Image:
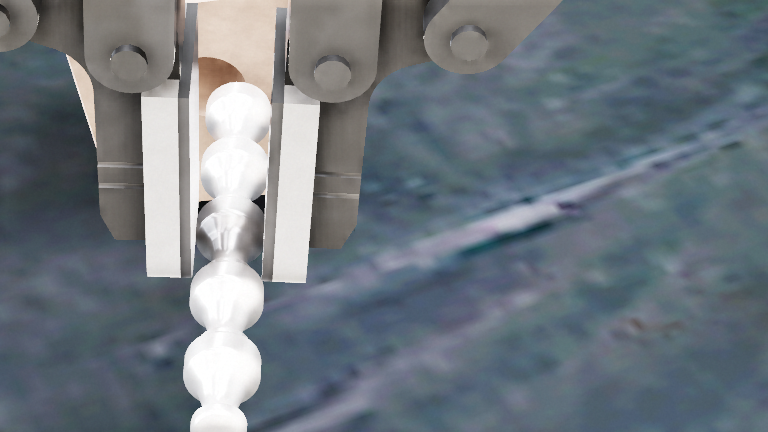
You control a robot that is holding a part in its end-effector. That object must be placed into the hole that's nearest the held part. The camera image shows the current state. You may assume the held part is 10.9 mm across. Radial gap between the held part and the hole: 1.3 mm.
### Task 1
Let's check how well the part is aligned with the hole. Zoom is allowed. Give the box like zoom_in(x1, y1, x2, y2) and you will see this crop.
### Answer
zoom_in(90, 0, 430, 340)
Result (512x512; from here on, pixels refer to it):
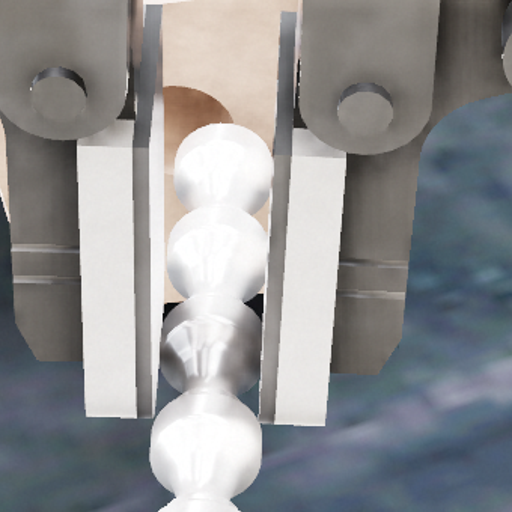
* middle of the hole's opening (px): [177, 131]
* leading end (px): [224, 162]
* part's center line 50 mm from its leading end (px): [206, 442]
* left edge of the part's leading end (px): [175, 158]
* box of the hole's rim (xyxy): [119, 85, 235, 175]
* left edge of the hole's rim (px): [118, 125]
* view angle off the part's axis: 34°
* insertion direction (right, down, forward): [0.00, -0.69, 0.72]
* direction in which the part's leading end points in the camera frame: [-0.02, -0.60, 0.80]
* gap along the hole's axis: 12.8 mm
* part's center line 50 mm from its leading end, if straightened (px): [196, 487]
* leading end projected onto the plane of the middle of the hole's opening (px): [230, 90]

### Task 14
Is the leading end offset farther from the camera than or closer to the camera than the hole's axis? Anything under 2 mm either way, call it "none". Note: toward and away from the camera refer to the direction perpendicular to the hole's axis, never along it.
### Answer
closer

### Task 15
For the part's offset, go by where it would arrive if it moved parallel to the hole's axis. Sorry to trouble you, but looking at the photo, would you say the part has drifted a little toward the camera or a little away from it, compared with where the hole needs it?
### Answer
toward

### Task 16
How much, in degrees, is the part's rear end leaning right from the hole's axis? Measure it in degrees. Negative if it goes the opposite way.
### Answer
1

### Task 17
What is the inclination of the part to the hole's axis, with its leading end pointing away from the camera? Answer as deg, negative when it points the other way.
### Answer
7

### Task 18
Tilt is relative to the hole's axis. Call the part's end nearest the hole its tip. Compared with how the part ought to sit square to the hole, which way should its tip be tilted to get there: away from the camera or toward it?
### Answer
Toward it
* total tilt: 7°
